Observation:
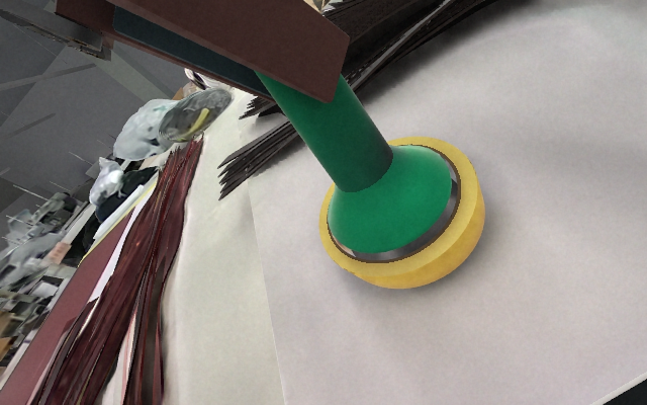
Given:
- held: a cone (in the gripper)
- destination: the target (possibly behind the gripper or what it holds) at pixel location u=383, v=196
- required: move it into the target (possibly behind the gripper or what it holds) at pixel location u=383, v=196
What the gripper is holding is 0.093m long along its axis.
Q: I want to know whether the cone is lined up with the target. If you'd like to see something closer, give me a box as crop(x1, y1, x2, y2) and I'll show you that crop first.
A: crop(260, 30, 580, 350)
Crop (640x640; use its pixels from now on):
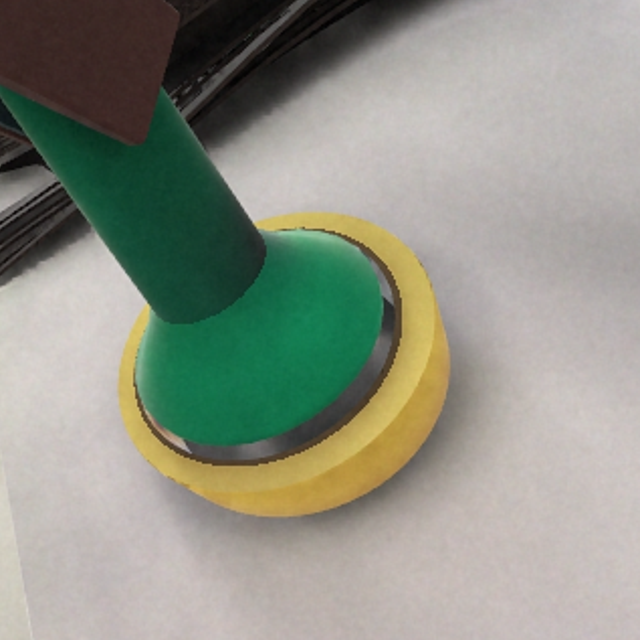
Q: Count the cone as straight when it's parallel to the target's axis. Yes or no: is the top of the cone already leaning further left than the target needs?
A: no
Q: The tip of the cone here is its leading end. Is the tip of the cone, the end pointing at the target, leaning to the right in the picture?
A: No
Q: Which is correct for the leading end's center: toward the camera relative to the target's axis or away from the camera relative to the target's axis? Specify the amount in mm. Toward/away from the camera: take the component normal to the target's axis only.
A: 4.6 mm toward
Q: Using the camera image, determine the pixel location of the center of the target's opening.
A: (247, 332)
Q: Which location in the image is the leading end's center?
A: (245, 331)
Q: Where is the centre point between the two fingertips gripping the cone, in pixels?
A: (92, 90)
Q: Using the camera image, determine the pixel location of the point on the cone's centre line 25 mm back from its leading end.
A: (202, 270)
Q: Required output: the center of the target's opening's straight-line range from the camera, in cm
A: 14.8 cm
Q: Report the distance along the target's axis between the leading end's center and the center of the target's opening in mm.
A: 5.7 mm
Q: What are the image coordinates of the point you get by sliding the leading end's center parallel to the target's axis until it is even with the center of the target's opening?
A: (254, 342)
